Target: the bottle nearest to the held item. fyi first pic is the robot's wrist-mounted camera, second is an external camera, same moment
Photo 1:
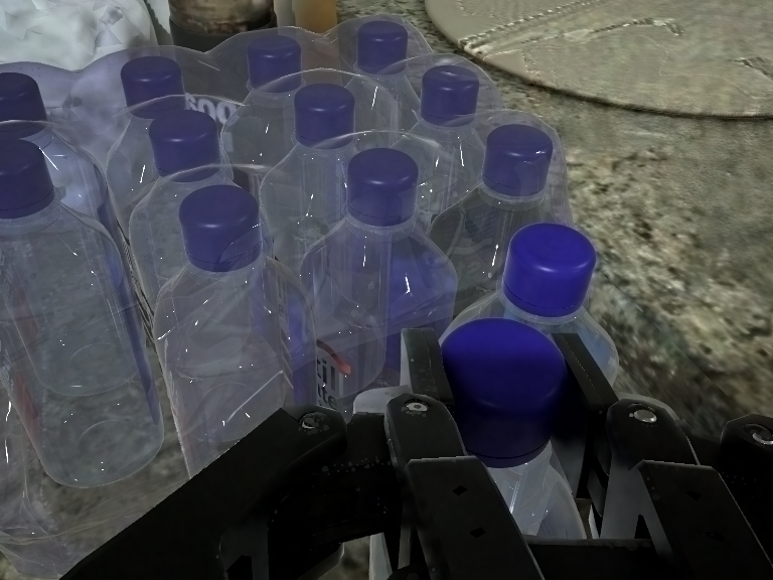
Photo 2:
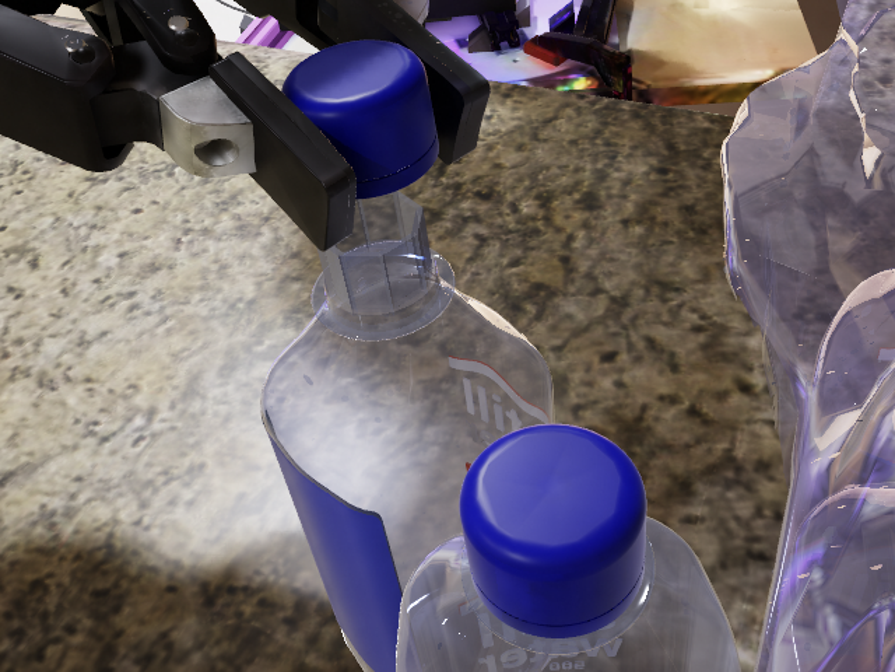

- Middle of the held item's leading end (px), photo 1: [490, 415]
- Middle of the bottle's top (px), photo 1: [506, 433]
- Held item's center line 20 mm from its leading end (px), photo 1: [504, 359]
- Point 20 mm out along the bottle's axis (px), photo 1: [519, 380]
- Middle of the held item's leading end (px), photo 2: [370, 158]
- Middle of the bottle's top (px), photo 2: [368, 222]
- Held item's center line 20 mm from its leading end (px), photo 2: [350, 72]
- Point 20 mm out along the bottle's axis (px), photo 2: [351, 142]
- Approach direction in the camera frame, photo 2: [0.12, 0.71, 0.69]
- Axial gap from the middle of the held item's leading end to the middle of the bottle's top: 1.1 cm
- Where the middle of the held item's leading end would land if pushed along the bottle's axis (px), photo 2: [379, 202]
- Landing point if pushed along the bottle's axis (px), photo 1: [483, 445]
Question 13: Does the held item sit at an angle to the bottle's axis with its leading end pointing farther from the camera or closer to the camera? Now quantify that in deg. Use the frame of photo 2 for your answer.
Closer, 1 degree
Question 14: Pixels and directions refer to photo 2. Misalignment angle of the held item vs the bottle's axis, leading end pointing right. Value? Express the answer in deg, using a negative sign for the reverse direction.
1
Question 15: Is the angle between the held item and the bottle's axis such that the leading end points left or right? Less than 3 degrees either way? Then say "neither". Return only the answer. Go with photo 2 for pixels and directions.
neither
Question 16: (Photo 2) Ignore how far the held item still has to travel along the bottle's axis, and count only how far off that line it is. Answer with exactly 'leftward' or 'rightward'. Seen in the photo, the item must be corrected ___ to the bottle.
leftward
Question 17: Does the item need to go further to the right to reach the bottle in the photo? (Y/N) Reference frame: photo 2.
N
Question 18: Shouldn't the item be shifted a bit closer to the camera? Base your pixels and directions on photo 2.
Yes
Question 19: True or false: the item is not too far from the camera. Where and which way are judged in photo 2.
False
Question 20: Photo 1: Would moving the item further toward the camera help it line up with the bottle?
No
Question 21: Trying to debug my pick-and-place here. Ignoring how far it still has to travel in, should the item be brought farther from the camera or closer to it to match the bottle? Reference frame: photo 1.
Farther
